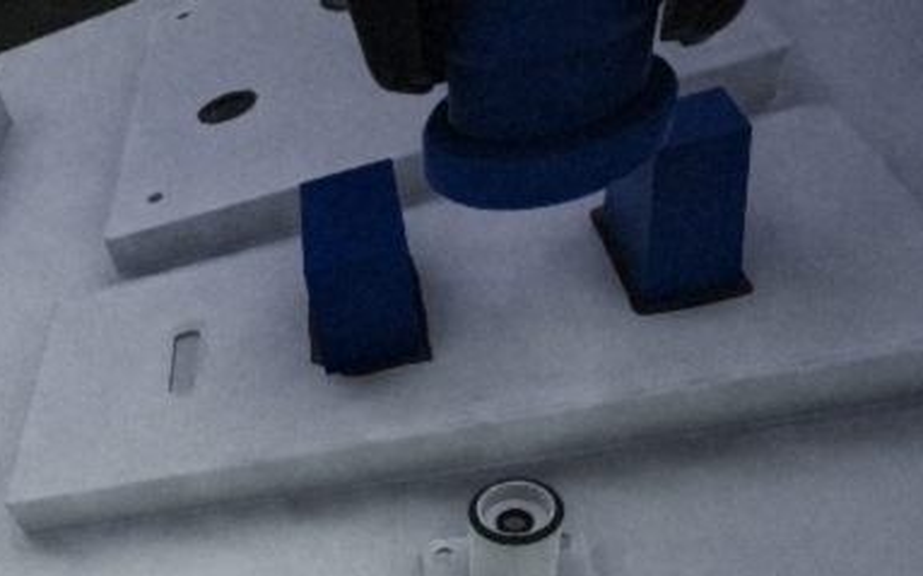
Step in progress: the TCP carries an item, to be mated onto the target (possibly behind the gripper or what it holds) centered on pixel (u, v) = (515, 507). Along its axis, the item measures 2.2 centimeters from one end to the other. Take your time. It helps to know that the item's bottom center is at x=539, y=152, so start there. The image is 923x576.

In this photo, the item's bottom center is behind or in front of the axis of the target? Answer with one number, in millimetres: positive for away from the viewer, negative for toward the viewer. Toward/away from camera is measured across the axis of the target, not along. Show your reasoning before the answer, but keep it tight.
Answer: Bottom at x=539, y=152, target at x=515, y=507
Gap along the axis ≈ 32.8 mm
Pushed straight on, it lands at x=520, y=476
Its miss has a component of 31.0 px away from the viewer
Scale that way ≈ 7.79 px/mm
Offset = 31.0 / 7.79 = 4.0 mm
Answer: 4.0
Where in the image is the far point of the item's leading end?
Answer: x=542, y=99
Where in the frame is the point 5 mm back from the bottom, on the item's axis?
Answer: x=544, y=72
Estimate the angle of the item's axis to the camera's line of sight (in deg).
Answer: 63
